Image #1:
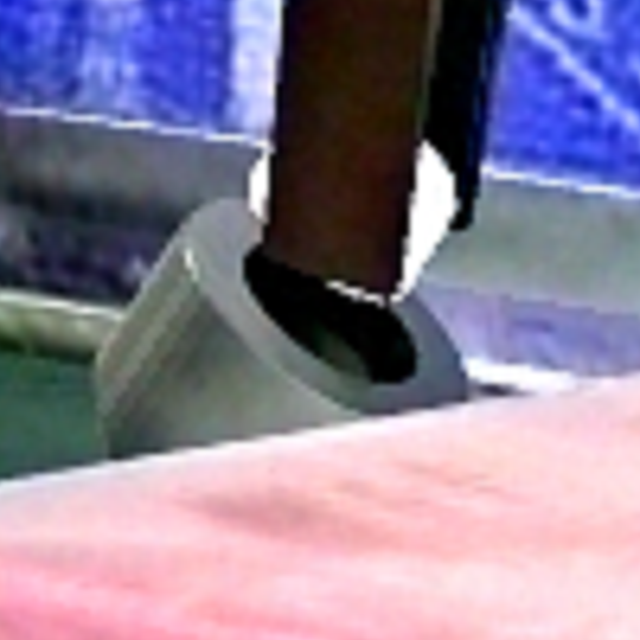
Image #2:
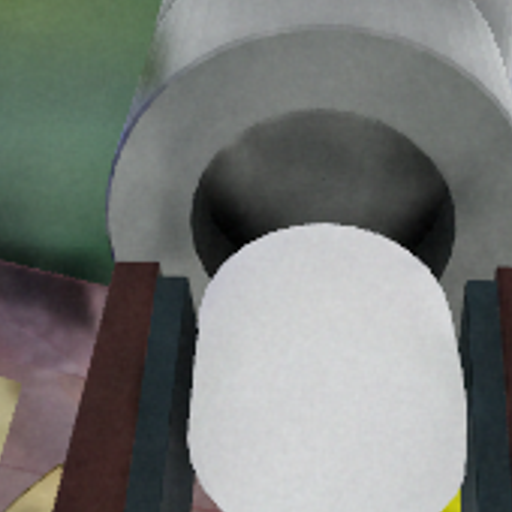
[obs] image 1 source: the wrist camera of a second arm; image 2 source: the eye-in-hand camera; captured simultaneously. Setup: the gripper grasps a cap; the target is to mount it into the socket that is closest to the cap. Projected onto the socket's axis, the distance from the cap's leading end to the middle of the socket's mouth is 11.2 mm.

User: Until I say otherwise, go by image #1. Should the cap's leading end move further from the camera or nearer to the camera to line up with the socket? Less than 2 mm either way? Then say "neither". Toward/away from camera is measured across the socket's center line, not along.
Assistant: neither
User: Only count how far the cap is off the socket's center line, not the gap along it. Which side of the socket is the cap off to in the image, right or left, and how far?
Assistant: Left, 7 mm
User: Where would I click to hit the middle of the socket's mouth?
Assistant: [332, 313]
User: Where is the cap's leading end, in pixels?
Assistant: [329, 234]
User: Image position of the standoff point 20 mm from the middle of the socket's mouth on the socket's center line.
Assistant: [393, 224]
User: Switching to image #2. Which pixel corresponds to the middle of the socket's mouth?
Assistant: [323, 227]
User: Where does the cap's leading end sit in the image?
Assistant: [324, 334]
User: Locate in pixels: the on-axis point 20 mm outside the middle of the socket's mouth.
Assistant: [323, 332]
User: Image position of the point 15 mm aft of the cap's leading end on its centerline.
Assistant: [321, 424]
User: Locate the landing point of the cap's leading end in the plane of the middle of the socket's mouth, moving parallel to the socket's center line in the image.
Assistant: [325, 276]
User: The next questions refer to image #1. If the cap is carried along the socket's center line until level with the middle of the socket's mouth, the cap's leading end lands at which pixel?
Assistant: [295, 284]
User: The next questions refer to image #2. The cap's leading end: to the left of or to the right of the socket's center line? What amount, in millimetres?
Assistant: 0 mm
